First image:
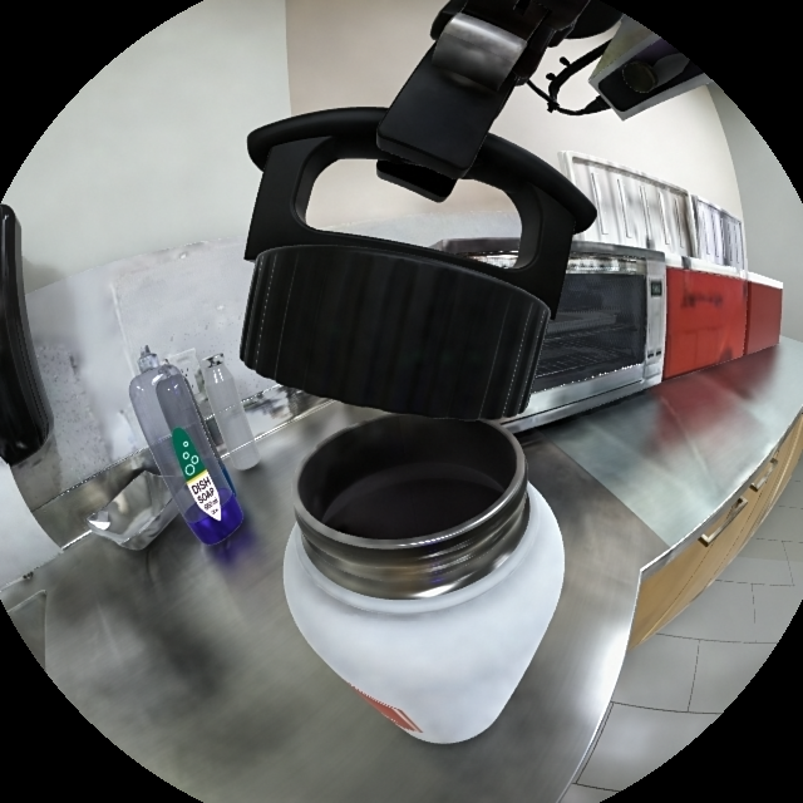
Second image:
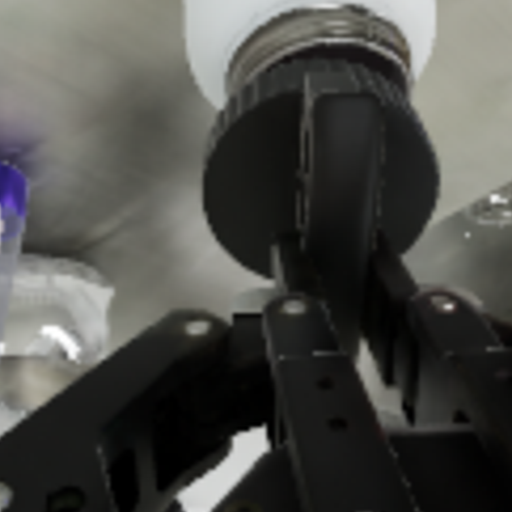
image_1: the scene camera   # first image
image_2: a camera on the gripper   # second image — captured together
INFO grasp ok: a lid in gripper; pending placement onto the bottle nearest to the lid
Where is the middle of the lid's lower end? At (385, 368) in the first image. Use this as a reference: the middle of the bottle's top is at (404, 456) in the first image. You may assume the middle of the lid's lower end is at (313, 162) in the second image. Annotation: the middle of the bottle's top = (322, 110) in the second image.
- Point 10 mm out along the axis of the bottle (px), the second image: (327, 132)
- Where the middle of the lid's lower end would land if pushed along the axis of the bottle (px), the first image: (398, 445)
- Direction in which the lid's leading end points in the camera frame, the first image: [-0.20, 0.94, 0.27]
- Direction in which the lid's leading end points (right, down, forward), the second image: [0.05, -0.53, 0.85]
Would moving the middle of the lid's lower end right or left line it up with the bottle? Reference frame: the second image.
Right
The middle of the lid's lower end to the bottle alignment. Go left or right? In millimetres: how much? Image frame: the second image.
6.1 mm right
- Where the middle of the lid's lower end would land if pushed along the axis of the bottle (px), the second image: (304, 113)
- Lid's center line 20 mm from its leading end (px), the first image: (401, 286)
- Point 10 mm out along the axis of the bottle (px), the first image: (398, 420)
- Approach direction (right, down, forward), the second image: [-0.03, -0.79, 0.61]
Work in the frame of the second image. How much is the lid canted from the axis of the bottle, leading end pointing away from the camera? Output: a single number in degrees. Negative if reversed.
21
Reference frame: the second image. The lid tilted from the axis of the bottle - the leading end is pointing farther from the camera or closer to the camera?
Farther
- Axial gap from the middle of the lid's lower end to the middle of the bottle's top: 21.6 mm
